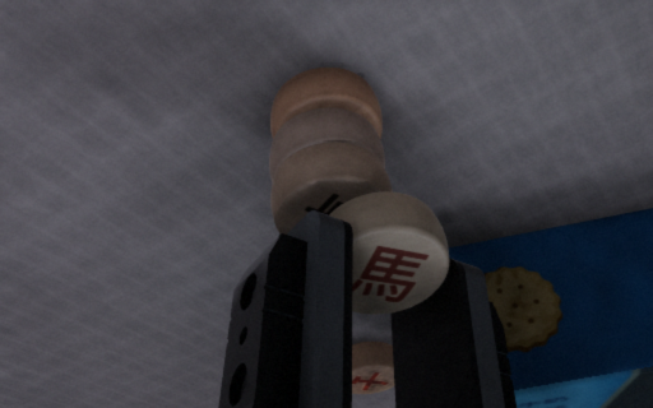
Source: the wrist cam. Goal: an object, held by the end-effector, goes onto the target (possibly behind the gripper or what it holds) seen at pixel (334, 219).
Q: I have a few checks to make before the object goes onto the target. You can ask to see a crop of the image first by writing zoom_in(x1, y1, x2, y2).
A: zoom_in(190, 10, 570, 390)
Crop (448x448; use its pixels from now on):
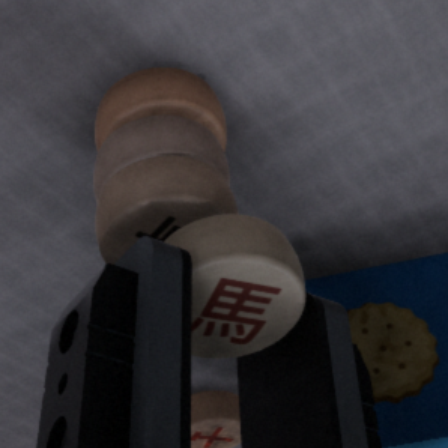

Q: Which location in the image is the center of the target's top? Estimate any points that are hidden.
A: (169, 246)

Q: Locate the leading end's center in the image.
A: (220, 266)

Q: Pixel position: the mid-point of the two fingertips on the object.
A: (216, 331)

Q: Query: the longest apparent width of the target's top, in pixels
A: 142 px

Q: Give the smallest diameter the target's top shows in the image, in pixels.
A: 88 px

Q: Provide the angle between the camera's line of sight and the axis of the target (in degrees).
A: 51.4 degrees

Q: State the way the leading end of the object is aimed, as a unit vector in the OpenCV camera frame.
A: [-0.10, -0.67, 0.74]

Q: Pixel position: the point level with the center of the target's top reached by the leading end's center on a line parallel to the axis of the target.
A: (216, 241)

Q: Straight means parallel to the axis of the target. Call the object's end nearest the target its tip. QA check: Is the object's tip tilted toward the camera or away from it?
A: The tip is tilted 7.6° away from the camera.

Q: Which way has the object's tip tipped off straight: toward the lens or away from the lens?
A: Away from the lens, by 7.6°.
